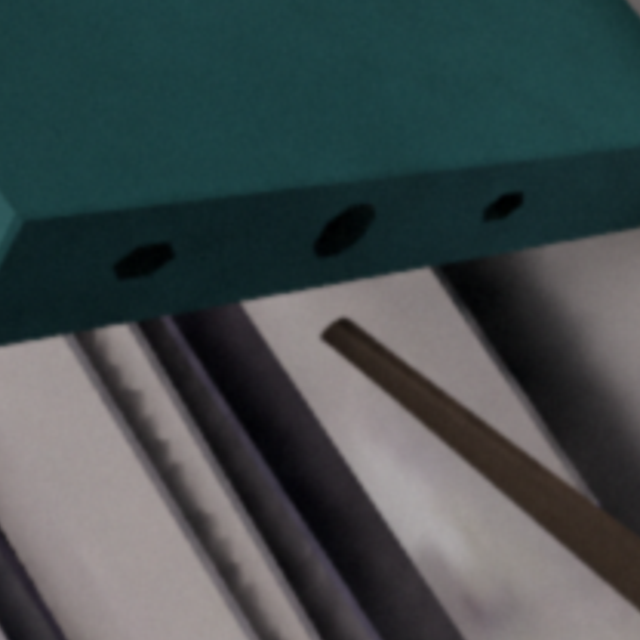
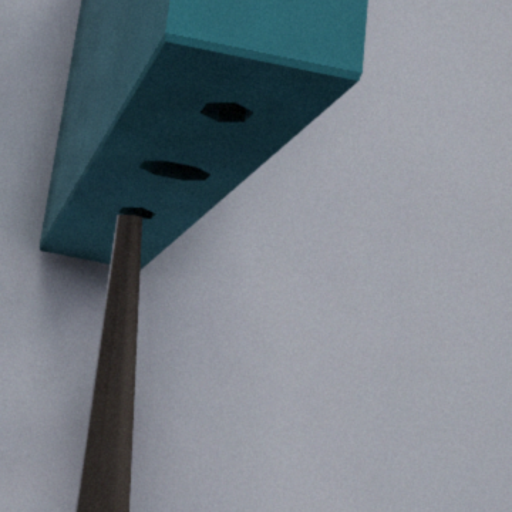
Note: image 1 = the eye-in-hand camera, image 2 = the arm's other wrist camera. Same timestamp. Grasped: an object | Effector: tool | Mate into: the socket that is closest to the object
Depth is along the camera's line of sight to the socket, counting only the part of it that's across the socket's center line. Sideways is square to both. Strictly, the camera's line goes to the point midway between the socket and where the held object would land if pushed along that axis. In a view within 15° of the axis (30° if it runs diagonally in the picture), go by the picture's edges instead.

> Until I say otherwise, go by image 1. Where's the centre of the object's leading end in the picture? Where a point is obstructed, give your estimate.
[334, 328]

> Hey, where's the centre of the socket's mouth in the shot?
[344, 230]

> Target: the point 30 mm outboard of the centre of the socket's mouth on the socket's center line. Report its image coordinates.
[559, 502]

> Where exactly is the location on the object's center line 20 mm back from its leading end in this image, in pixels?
[524, 480]

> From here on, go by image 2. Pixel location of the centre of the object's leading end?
[129, 216]

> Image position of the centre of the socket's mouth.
[174, 170]

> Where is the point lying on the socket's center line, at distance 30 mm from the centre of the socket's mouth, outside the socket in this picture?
[133, 477]

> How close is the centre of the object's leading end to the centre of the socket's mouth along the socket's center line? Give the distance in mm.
6.5 mm

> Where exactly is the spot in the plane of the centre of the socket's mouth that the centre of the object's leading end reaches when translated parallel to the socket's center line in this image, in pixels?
[139, 152]

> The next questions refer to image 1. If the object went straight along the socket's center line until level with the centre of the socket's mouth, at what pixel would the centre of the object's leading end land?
[288, 269]

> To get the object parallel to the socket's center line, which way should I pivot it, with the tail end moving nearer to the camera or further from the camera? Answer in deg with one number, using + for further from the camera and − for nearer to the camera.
-4

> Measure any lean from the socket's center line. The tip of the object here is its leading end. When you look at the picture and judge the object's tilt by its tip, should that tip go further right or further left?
The tip should go further right.

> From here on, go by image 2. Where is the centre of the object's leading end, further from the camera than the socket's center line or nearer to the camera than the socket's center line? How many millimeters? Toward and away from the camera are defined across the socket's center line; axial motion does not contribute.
3.9 mm nearer

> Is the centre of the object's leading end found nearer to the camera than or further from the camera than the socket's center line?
nearer

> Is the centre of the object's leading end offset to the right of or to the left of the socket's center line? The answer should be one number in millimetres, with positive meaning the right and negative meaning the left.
-3.7
